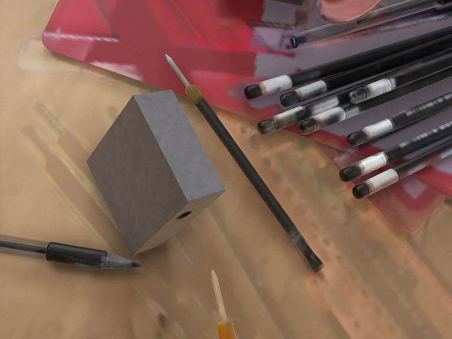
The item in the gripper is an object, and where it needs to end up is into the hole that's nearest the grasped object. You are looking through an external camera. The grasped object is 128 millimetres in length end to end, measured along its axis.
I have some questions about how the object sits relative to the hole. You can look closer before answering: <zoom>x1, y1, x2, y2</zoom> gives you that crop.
<zoom>160, 179, 320, 339</zoom>
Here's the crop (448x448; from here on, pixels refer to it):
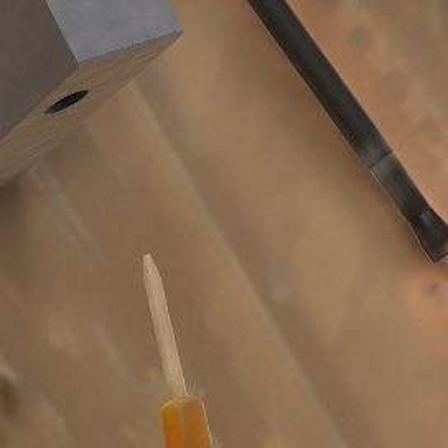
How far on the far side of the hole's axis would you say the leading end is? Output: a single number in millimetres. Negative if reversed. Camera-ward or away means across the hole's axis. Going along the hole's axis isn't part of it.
-0.3
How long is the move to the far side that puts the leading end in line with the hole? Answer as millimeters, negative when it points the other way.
0.3
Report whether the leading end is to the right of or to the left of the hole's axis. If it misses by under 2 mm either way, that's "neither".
neither
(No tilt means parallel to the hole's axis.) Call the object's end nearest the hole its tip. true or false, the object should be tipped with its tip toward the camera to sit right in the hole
true
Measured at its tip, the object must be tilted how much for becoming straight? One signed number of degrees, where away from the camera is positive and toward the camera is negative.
-9°
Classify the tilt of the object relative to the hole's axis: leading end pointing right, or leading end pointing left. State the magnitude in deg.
14 degrees right
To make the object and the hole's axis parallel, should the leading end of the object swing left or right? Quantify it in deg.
14 degrees left
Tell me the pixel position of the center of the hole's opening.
[66, 102]
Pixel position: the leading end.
[146, 255]
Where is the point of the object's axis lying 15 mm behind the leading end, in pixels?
[170, 362]
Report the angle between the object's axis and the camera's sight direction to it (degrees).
76
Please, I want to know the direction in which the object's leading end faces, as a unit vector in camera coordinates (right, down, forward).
[-0.22, -0.89, 0.40]
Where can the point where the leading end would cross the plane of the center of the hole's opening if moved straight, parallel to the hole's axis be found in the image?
[68, 100]
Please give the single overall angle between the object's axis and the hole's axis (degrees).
17
